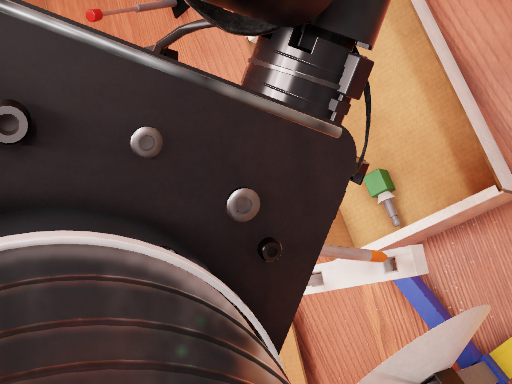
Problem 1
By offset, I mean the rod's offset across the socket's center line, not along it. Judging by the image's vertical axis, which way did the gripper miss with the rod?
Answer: Up

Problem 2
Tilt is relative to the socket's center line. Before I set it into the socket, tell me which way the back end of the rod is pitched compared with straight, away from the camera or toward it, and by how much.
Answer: Away from the camera by 8°

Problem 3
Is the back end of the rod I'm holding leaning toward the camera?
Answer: No.

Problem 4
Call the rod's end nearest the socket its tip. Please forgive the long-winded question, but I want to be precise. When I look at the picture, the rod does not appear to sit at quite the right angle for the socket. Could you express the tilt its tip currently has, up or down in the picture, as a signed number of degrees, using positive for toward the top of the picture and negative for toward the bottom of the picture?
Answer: -6°
